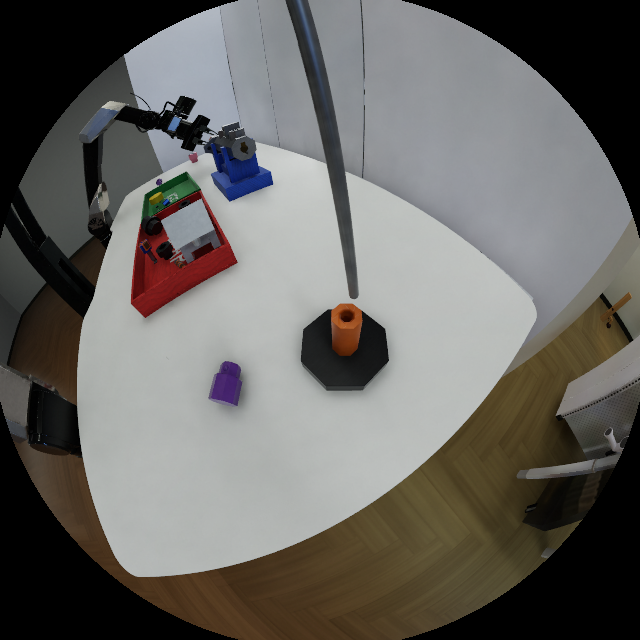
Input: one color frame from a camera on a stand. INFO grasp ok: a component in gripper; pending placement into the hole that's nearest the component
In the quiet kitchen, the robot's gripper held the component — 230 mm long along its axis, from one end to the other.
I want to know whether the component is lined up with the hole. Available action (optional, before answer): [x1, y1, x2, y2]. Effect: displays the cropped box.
[300, 240, 400, 340]
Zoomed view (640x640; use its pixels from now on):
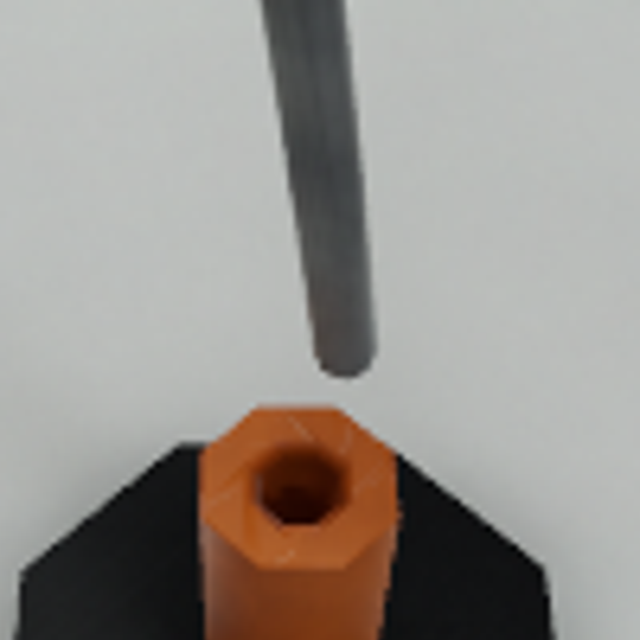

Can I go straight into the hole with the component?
Not yet. Tilt the component's top 6.8 degrees right and 2.6 degrees away from the camera, pivoting on its lower end. Shift the component 3.9 mm left and 6.6 mm towards the camera. Then push it straight in.
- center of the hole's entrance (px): (299, 483)
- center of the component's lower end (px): (347, 362)
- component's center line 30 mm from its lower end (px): (321, 145)
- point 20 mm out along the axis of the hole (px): (306, 360)
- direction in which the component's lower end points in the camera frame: [0.19, 0.51, 0.84]
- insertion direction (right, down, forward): [0.06, 0.54, 0.84]
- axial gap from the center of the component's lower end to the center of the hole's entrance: 11.8 mm
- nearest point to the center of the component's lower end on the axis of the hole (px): (303, 413)
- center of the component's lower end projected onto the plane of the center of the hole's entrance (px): (340, 433)
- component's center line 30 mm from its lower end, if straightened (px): (365, 135)
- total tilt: 7.3 degrees
